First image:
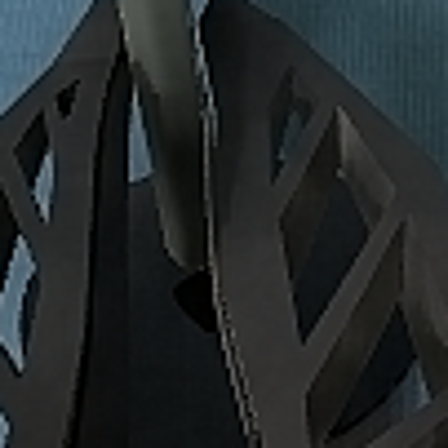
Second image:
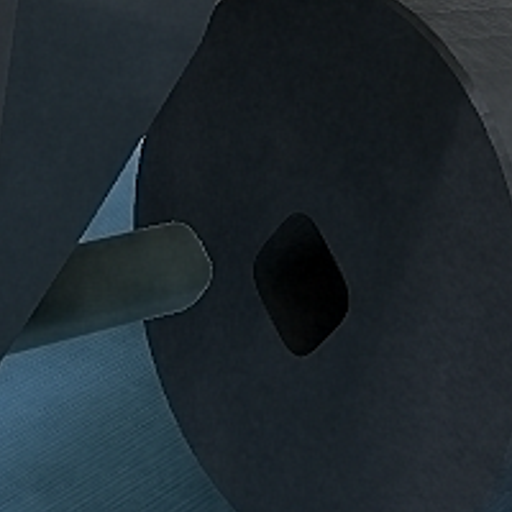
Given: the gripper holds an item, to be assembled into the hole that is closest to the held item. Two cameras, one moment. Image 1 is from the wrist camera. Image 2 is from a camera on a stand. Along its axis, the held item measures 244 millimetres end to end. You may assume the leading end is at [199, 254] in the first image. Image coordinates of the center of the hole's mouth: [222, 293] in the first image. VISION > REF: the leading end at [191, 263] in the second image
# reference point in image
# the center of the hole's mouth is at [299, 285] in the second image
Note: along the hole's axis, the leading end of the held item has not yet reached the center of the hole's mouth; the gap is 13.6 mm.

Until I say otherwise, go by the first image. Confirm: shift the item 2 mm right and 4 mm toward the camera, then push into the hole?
Not yet. That move goes the wrong way. Swing the item's back end 3° toward the camera, pivoting on its leading end. Shift the item 2 mm right and 4 mm away from the camera. Then slide it straight in.
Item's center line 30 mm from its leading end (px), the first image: [165, 69]
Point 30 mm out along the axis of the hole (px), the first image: [199, 140]
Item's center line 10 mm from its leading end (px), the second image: [99, 285]
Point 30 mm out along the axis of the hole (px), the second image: [27, 338]
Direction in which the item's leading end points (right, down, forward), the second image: [0.80, -0.25, 0.54]
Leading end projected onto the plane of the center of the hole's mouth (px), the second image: [307, 242]
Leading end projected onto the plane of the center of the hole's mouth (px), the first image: [210, 317]
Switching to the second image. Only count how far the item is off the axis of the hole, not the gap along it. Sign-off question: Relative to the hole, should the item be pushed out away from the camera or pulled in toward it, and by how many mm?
Out away from the camera, 2 mm
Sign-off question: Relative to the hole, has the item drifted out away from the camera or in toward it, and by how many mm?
In toward the camera, 2 mm
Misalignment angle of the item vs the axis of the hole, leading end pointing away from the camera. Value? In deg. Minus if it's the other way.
1
